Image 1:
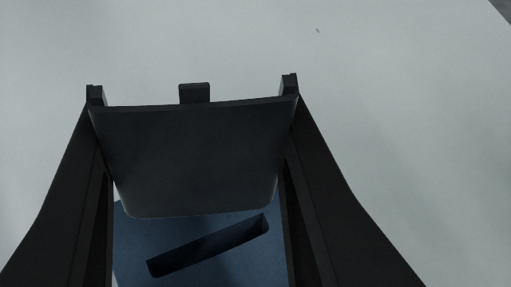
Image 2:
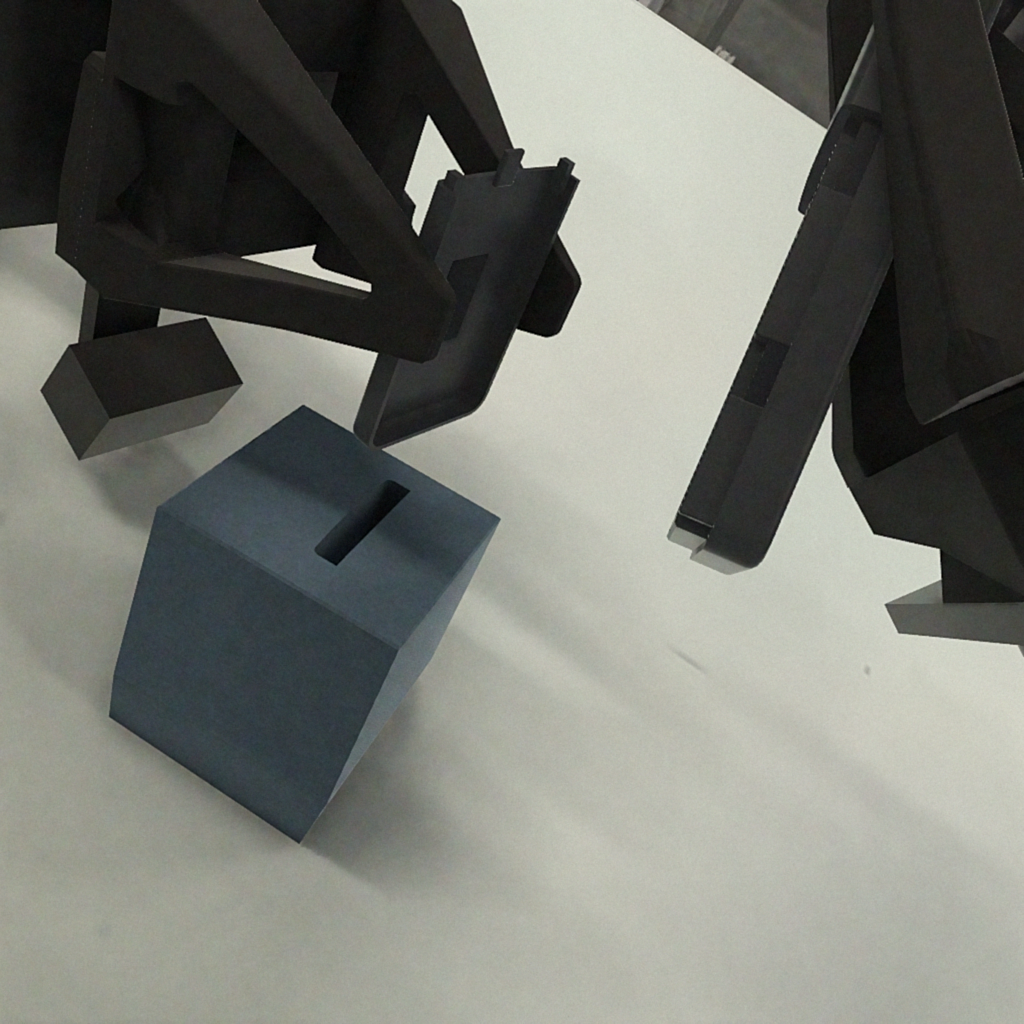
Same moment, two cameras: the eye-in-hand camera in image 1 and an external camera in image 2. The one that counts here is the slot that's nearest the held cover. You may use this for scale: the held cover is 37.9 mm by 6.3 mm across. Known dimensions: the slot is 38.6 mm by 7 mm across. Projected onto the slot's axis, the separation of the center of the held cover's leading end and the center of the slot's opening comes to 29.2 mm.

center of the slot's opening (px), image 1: [209, 246]
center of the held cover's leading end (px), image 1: [199, 206]
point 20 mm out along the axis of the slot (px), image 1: [205, 226]
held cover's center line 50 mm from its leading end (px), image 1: [195, 113]
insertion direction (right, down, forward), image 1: [-0.01, 0.42, 0.91]
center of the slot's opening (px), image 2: [363, 518]
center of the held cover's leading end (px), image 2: [415, 423]
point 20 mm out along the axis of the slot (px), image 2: [390, 450]
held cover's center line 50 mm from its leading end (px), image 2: [496, 216]
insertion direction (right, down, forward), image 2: [-0.38, 0.75, 0.54]
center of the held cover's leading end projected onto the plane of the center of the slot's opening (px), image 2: [373, 525]
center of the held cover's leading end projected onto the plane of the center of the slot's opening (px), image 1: [206, 237]
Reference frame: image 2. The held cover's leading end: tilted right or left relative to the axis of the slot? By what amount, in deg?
right, 1 deg
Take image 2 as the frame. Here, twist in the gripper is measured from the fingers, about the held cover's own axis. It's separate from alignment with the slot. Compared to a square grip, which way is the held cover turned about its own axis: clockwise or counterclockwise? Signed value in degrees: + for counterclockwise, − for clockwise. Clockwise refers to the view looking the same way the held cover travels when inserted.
1
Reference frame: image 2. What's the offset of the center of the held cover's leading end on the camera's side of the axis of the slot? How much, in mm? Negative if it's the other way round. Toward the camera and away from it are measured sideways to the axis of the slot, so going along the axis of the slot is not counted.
0.9
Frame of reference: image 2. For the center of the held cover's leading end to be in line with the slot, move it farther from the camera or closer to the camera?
farther
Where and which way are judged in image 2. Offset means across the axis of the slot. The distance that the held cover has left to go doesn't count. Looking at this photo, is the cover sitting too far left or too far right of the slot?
It's sitting too far right.
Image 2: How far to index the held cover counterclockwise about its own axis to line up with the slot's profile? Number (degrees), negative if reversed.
17
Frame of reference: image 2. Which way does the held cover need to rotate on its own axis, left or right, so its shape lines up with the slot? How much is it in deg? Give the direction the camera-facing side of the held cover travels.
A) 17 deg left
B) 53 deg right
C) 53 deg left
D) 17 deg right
D
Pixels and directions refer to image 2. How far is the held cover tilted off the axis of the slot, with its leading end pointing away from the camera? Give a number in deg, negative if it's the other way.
3
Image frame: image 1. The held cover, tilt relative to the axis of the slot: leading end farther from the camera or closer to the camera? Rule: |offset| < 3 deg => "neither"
neither
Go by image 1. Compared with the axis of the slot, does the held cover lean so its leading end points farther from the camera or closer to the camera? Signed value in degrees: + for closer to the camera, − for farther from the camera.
1
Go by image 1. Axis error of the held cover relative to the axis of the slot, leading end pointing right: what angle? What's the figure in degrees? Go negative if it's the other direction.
-3
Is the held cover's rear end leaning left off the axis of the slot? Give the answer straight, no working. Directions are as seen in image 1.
no
